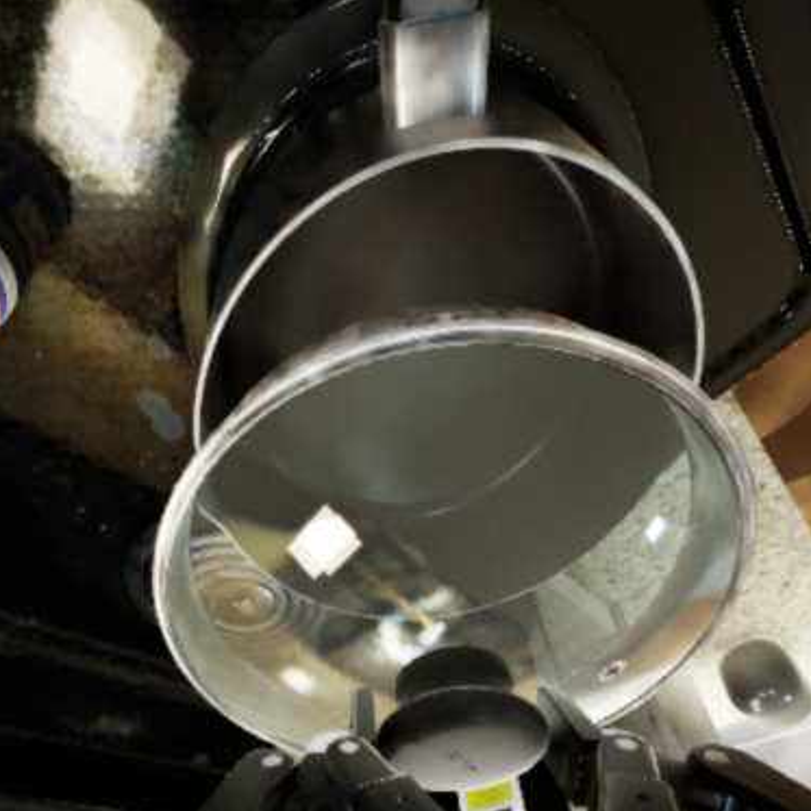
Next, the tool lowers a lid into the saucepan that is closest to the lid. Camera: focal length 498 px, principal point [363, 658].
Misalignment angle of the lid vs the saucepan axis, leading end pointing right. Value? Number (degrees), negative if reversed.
1

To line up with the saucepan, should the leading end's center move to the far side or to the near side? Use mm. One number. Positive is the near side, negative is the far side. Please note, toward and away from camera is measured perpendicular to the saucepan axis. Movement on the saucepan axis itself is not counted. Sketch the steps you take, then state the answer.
Leading end at [431, 583], saucepan at [438, 472]
Gap along the axis ≈ 45.7 mm
Pushed straight in, it lands at [418, 509]
Its miss has a component of 31.0 px to the far side
Scale that way ≈ 1.77 px/mm
Offset = 31.0 / 1.77 = 17.5 mm
Answer: 17.5

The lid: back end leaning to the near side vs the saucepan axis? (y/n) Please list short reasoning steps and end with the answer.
If it were straight, the lid would be seen about 50° from end-on
It's seen about 41° from end-on
Its back end leans 50 - 41 = 9° to the near side, so its leading end points to the far side
Answer: yes

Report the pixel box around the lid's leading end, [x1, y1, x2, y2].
[187, 302, 694, 717]

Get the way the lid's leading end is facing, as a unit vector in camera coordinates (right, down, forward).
[-0.01, -0.76, 0.65]

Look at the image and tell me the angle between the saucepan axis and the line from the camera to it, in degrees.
38 deg
